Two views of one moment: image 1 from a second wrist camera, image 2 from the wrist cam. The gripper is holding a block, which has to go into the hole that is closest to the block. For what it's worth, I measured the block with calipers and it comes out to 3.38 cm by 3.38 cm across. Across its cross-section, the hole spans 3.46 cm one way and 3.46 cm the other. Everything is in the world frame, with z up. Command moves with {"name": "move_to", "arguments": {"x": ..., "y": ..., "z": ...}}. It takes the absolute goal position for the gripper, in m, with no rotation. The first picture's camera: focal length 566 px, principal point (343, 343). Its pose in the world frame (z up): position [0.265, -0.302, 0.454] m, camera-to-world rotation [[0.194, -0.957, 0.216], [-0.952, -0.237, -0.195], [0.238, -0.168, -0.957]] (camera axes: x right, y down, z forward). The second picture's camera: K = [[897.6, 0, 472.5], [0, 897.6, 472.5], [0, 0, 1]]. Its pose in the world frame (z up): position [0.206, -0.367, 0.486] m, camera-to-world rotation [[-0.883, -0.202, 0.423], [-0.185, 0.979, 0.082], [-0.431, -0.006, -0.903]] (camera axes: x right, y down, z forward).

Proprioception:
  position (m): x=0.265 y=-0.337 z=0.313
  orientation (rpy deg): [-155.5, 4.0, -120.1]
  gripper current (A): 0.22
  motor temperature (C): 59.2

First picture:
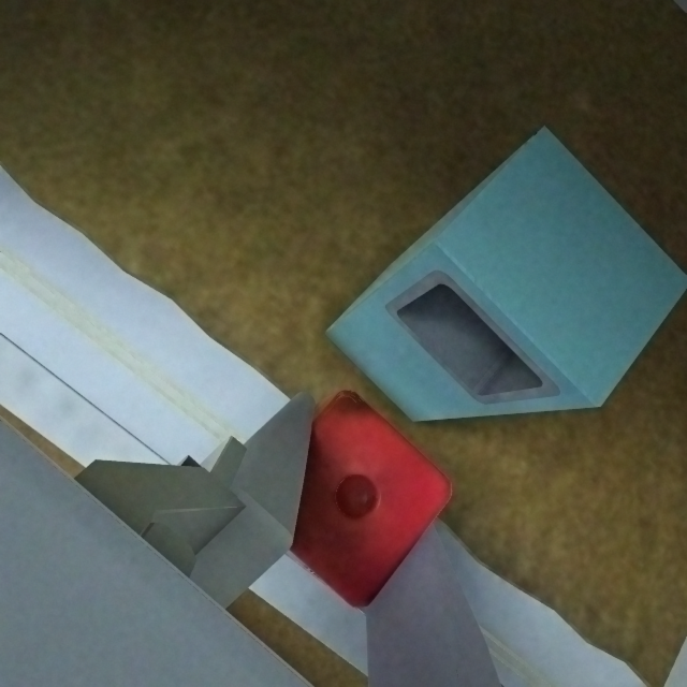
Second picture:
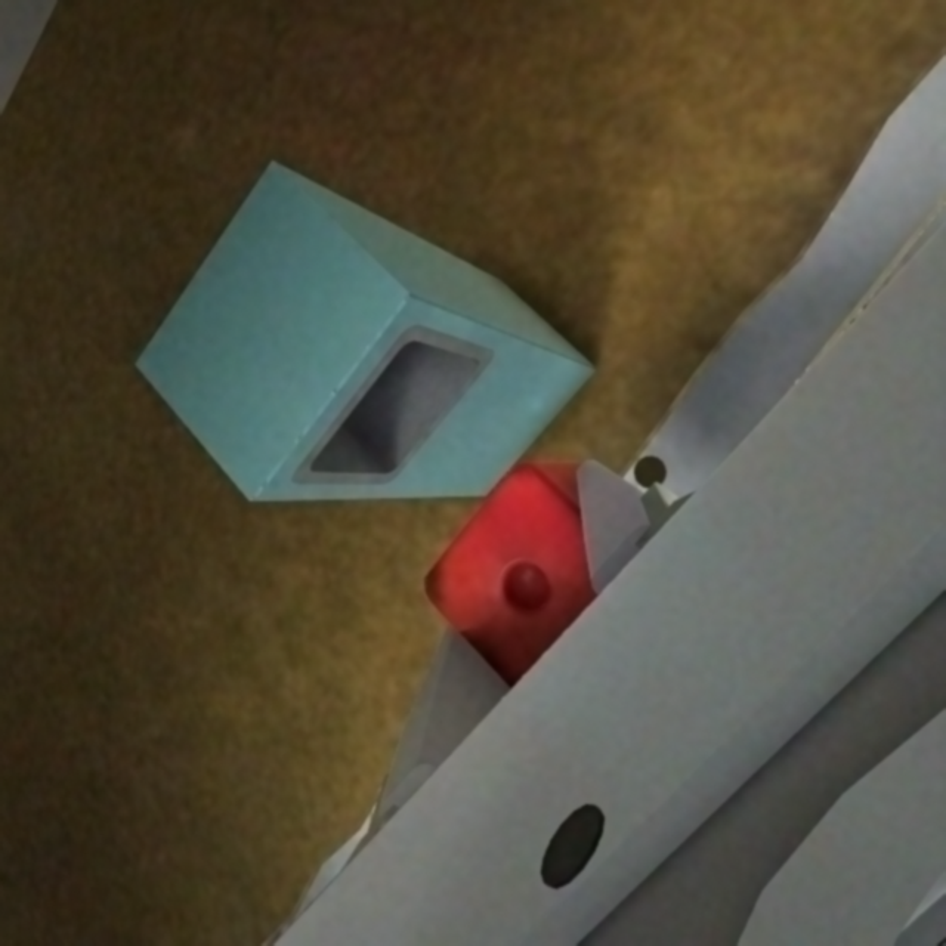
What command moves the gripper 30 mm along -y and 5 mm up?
{"name": "move_to", "arguments": {"x": 0.265, "y": -0.367, "z": 0.318}}
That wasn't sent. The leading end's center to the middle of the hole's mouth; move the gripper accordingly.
{"name": "move_to", "arguments": {"x": 0.292, "y": -0.354, "z": 0.313}}
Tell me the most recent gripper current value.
0.22 A
